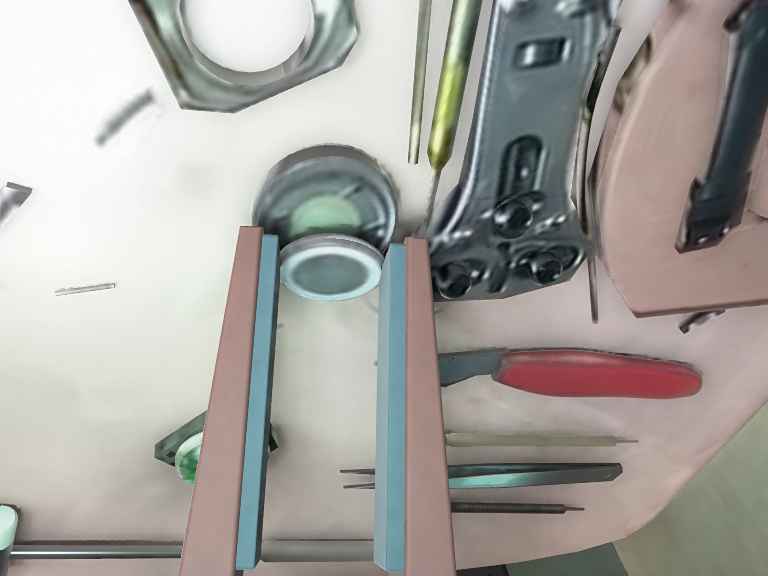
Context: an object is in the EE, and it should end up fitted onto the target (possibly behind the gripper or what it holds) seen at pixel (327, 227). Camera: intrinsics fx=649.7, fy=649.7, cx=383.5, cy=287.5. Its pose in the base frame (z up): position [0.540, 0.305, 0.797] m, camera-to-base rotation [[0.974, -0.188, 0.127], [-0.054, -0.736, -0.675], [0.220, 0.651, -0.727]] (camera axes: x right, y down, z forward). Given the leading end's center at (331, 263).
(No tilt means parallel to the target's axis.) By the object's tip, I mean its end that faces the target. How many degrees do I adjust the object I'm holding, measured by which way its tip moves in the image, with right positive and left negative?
-13.4°
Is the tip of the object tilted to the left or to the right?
The tip is tilted to the right.
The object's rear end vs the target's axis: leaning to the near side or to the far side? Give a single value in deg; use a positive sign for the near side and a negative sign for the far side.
-14.2
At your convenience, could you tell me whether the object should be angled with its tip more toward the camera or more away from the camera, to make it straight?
Away
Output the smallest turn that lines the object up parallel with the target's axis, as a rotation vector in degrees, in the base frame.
[-15, 12, 0]
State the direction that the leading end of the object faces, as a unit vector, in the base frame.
[0.21, 0.26, -0.94]
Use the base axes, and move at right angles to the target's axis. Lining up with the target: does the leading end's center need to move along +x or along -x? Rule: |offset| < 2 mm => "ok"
ok
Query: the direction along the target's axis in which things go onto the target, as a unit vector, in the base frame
[0.00, 0.00, -1.00]
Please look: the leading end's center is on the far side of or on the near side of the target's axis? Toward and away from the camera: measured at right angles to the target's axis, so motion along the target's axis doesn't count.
far side
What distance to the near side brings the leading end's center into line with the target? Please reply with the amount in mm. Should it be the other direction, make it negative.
6.5
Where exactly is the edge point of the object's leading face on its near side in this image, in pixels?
(318, 230)
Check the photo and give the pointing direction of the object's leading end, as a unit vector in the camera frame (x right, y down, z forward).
[-0.02, -0.84, 0.54]
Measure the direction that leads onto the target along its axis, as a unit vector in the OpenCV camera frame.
[-0.22, -0.65, 0.73]
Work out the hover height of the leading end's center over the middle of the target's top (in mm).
4.6 mm
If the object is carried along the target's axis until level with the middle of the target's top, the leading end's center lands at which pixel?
(327, 250)
